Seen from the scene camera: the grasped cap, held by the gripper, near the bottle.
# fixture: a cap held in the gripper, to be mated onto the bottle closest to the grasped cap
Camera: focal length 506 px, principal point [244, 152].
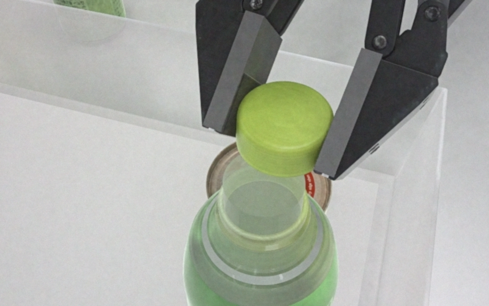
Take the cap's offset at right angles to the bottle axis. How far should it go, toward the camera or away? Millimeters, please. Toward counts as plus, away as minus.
+13.5 mm

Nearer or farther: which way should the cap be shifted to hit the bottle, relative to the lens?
Nearer

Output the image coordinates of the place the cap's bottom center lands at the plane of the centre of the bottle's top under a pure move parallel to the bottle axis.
[282, 148]

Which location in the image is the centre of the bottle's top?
[263, 181]

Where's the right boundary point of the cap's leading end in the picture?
[330, 142]

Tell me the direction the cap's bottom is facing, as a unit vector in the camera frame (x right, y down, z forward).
[-0.01, 0.62, 0.79]

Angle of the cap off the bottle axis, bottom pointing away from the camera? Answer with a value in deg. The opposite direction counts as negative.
0.1

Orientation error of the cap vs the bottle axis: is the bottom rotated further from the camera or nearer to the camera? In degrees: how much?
Further, 0.1°

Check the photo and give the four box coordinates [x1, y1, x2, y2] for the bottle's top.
[222, 148, 305, 216]

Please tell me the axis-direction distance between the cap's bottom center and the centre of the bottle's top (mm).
4.6 mm

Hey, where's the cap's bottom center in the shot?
[283, 139]

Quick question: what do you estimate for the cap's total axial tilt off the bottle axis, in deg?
1.0°
